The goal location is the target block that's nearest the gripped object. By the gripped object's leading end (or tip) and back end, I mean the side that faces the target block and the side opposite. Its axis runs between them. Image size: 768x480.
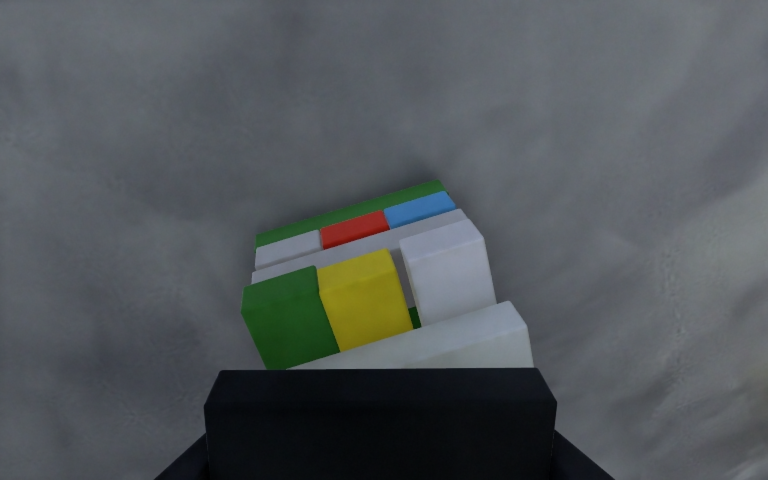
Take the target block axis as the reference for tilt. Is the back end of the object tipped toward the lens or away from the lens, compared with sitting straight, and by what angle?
Toward the lens, 9°
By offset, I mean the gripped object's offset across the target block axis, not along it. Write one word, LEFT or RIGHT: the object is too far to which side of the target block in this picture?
LEFT
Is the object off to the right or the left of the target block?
It's off to the left.
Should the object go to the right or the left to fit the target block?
It should go to the right.
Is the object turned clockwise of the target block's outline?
Yes.
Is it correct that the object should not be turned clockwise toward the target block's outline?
Yes
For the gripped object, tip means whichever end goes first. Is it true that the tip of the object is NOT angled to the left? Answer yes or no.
yes
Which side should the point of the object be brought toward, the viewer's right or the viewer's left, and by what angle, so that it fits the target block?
The viewer's left, 6°
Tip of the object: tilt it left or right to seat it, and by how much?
Left by 6°
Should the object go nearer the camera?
Yes
